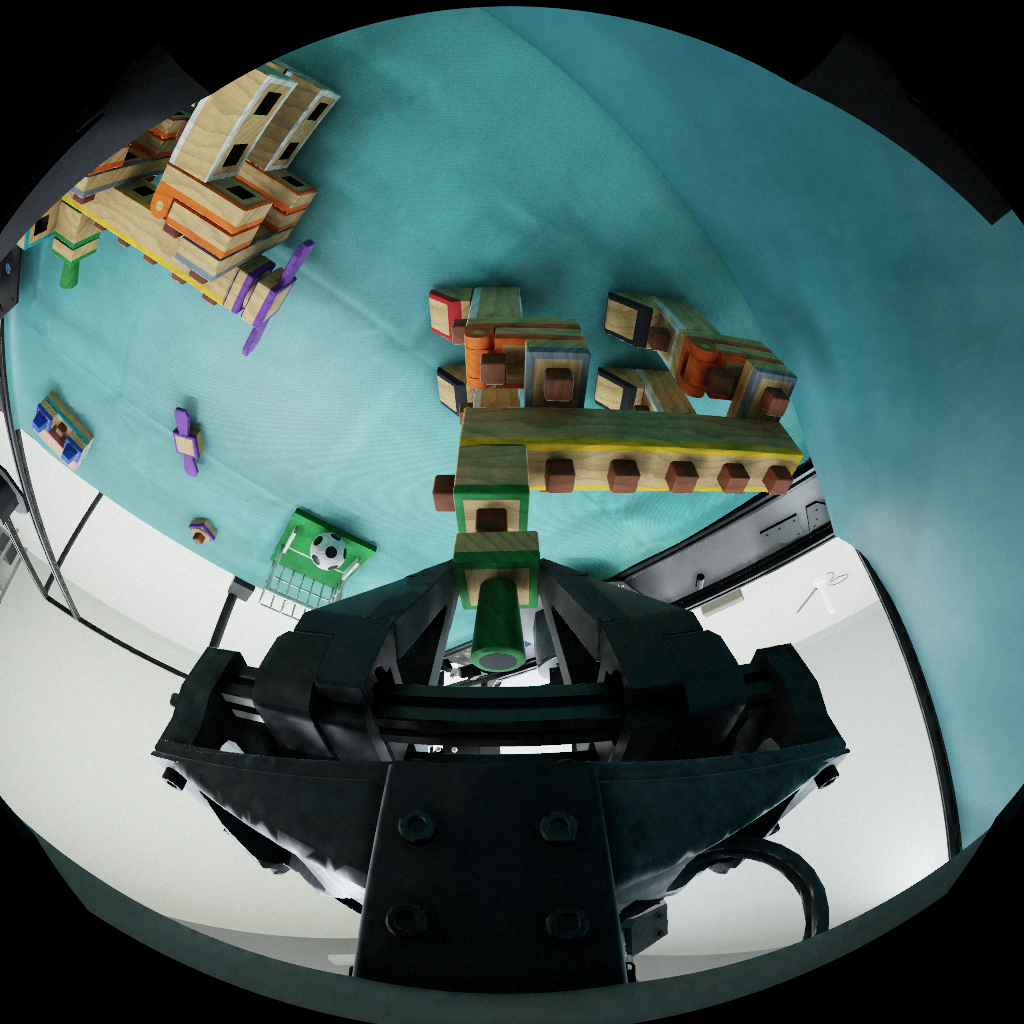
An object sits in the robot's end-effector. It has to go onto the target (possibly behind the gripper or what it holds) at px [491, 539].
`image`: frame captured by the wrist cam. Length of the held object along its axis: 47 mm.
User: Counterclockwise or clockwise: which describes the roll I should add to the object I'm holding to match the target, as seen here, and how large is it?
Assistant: Clockwise, 2°.
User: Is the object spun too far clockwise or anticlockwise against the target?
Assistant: anticlockwise
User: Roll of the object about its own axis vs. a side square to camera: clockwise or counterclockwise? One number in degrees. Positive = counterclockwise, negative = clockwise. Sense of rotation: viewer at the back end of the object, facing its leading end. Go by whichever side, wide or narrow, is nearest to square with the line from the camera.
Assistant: 3
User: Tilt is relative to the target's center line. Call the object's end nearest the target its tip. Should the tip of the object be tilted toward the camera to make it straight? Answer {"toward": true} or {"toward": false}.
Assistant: {"toward": true}
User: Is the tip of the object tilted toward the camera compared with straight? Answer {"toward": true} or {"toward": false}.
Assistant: {"toward": false}
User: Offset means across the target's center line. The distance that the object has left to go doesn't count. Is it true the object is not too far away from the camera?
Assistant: No
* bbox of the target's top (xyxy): [475, 529, 506, 548]
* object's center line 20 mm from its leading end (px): (498, 597)
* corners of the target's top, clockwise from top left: (475, 529), (506, 529), (506, 548), (477, 548)
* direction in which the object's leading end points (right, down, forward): [-0.02, -0.68, 0.73]
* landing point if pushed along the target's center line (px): (498, 542)
